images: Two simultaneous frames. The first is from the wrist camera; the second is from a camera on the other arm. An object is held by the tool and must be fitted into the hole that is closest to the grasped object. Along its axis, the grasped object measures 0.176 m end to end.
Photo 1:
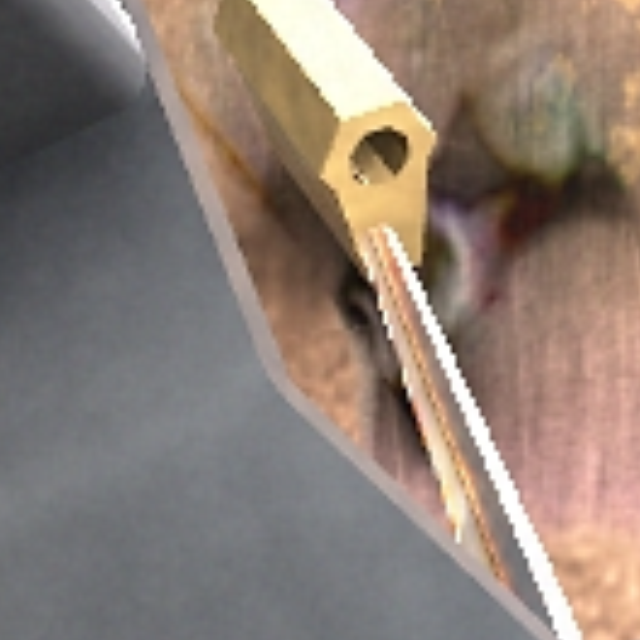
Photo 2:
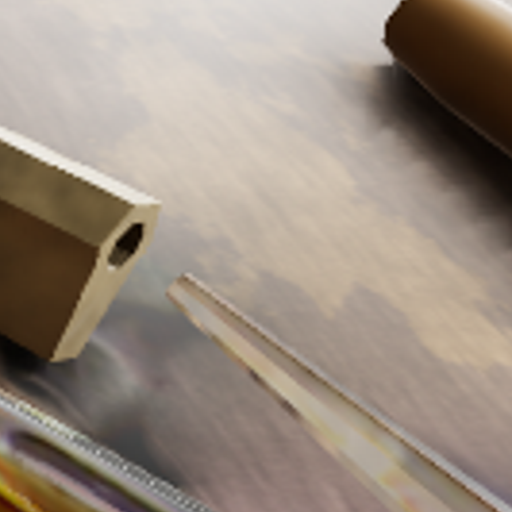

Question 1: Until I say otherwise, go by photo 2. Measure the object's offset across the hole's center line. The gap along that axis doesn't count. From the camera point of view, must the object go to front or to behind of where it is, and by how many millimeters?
To behind, 9 mm
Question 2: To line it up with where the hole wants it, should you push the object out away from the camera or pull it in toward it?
Push out
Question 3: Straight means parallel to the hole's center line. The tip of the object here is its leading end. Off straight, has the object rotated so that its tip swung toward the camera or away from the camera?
Away from the camera
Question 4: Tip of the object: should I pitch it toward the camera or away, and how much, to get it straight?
Toward, 8°
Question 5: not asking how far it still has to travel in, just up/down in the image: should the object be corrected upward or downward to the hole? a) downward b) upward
b
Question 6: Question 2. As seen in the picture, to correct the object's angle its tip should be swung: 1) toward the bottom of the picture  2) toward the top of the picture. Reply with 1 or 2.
1
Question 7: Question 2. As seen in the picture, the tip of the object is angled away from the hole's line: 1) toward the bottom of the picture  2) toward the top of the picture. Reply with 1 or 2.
2
